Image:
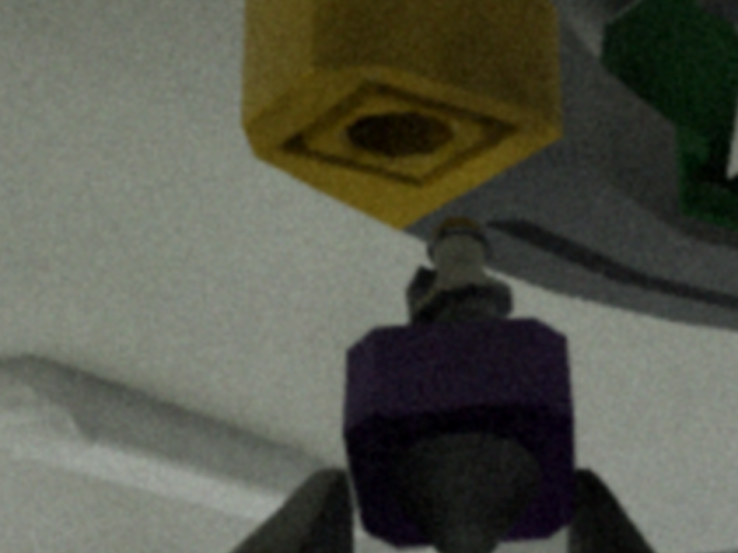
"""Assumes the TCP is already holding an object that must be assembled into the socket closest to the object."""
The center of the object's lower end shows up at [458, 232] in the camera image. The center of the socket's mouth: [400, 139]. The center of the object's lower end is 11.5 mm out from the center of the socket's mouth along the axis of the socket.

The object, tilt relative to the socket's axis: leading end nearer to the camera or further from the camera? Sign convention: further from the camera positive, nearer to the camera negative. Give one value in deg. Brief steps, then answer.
If it were straight, the object would be seen about 68° from end-on
It's seen about 43° from end-on
Its tail end leans 68 - 43 = 25° nearer to the camera, so its leading end points further from the camera
Final answer: +25

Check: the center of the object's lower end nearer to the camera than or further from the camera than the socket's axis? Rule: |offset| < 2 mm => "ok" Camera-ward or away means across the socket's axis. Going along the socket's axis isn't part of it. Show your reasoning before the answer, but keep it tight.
Leading end at [458, 232], socket at [400, 139]
Gap along the axis ≈ 11.5 mm
Pushed straight in, it lands at [456, 137]
Its miss has a component of 2.4 px nearer to the camera
Scale that way ≈ 3.88 px/mm
Offset = 2.4 / 3.88 = 0.6 mm
Final answer: ok

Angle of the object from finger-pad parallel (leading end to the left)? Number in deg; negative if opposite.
+3

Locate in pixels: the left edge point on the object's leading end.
[429, 233]

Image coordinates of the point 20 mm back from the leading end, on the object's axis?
[461, 368]

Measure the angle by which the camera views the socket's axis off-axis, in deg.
65

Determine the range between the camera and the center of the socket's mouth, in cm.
16.6 cm

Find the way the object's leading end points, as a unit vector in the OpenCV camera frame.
[-0.03, -0.74, 0.67]

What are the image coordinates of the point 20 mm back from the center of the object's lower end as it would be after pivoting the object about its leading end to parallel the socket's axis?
[461, 409]
